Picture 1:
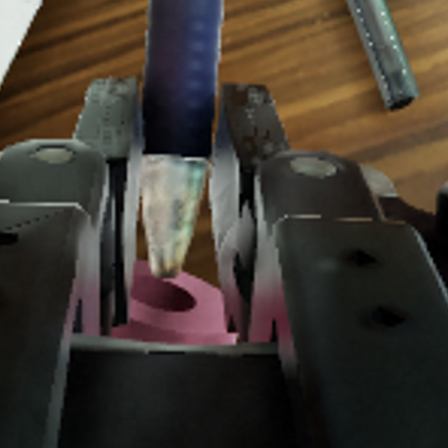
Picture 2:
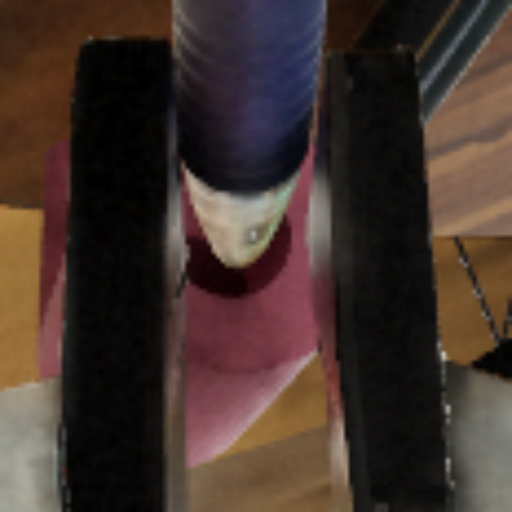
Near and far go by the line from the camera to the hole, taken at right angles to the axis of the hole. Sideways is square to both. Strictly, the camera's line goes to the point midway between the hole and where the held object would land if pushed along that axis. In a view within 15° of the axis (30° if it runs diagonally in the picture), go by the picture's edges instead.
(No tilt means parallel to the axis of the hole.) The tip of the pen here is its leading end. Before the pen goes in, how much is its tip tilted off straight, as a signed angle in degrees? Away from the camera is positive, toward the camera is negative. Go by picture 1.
-5°
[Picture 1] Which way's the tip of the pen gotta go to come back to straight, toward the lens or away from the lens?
Away
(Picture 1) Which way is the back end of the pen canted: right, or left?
It's canted left.
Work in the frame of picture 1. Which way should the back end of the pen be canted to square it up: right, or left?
It should be canted right.
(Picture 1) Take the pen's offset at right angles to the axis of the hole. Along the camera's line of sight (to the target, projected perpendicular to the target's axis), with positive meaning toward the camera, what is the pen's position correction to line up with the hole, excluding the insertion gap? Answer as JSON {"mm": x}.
{"mm": -3}
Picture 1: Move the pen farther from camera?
Yes
